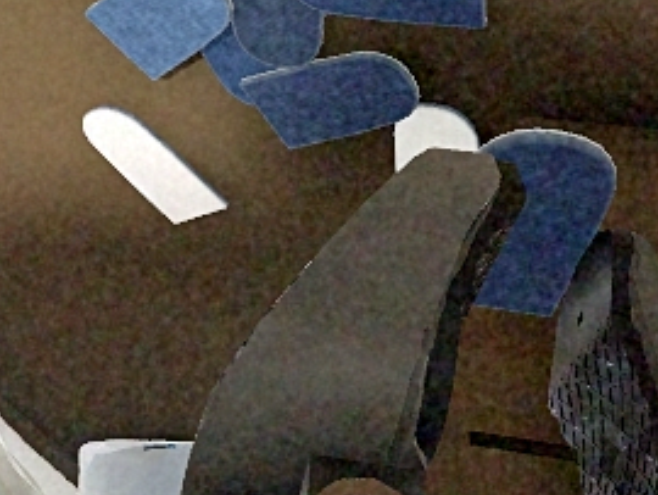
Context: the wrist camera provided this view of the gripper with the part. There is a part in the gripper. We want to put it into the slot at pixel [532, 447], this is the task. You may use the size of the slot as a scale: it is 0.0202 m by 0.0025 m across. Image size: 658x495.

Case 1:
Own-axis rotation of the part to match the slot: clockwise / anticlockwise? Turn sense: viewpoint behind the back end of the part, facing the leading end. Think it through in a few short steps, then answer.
Across its leading end, its midline runs from [415, 291] to [551, 312]
Matched to the slot, that would run from [417, 282] to [550, 322]
So it's rolled about 9° anticlockwise
Answer: clockwise
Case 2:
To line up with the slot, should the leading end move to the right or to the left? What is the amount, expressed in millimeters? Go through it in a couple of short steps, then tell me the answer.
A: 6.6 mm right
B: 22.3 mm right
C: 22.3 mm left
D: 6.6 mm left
Leading end at [483, 302], slot at [532, 447]
Gap along the axis ≈ 25.9 mm
Pushed straight in, it lands at [488, 400]
Its miss has a component of 42.9 px to the left
Scale that way ≈ 6.47 px/mm
Offset = 42.9 / 6.47 = 6.6 mm
Answer: A
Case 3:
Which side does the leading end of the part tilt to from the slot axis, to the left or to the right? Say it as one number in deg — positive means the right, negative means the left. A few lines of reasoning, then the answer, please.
Leading end at [483, 302]
30 mm back along its center line: [544, 173]
If it were straight, that would be at [476, 150]
The difference has a component of 67.2 px to the right
At about 8.57 px/mm, that's 67.2 / 8.57 = 7.8 mm
Its back end leans asin(7.8 / 30) = 15° that way, so its leading end points to the left
Answer: -15
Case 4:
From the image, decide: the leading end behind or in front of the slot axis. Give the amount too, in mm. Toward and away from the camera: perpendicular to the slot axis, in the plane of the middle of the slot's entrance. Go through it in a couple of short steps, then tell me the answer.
Leading end at [483, 302], slot at [532, 447]
Gap along the axis ≈ 25.9 mm
Pushed straight in, it lands at [488, 400]
Its miss has a component of 47.4 px away from the viewer
Scale that way ≈ 5.66 px/mm
Offset = 47.4 / 5.66 = 8.4 mm
Answer: 8.4 mm behind
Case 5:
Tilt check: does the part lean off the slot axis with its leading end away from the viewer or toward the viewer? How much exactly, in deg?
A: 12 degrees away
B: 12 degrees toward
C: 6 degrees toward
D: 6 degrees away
D
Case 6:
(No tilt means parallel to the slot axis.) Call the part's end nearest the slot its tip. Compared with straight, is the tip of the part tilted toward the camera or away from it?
The tip is tilted 6° away from the camera.
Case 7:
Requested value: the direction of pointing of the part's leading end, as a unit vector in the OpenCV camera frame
[-0.19, 0.55, 0.81]
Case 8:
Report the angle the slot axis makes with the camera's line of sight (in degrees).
29
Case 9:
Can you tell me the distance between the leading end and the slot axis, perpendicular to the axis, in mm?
10.7
